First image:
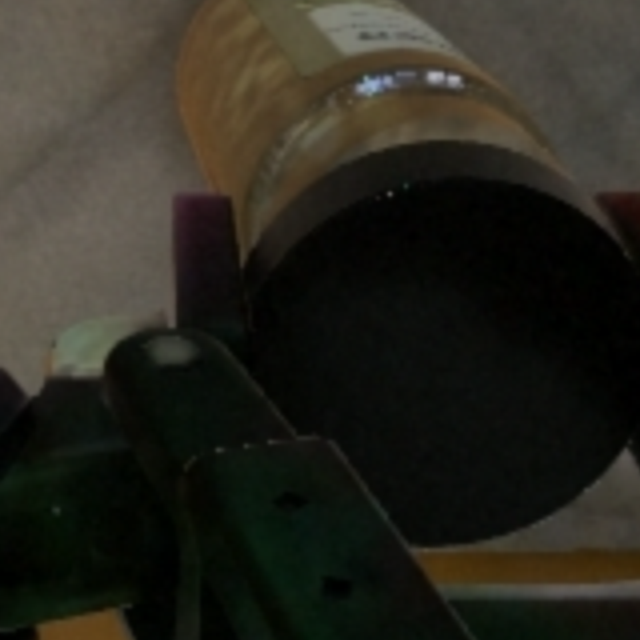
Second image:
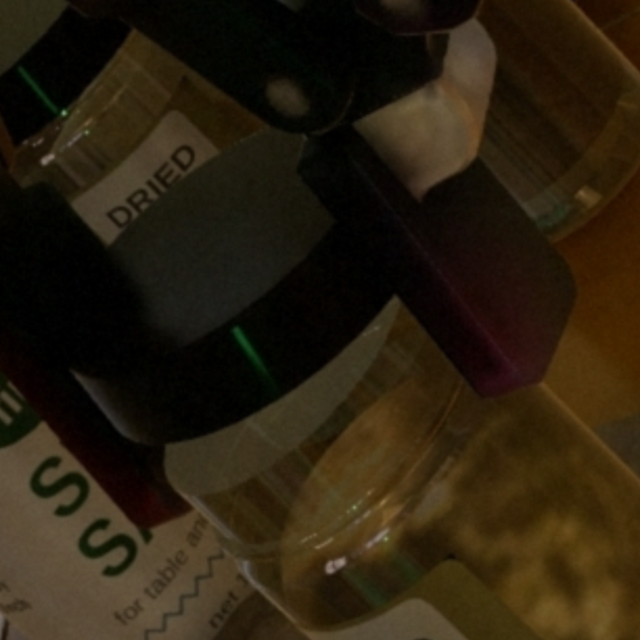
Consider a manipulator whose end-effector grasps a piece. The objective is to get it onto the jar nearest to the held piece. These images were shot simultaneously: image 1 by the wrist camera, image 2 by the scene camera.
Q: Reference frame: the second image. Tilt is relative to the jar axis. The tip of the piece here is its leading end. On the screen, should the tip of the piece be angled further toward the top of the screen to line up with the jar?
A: Yes

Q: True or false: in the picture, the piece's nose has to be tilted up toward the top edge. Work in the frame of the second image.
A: True

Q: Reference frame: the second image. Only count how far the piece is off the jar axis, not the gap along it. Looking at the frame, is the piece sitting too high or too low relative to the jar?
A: Too high

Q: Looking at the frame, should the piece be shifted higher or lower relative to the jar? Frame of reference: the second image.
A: Lower

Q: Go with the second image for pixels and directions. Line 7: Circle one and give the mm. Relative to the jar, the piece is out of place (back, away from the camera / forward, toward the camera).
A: Back, away from the camera, 1.9 mm

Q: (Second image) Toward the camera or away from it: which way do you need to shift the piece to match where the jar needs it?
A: Toward

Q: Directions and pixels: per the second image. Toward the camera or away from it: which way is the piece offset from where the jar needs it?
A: Away
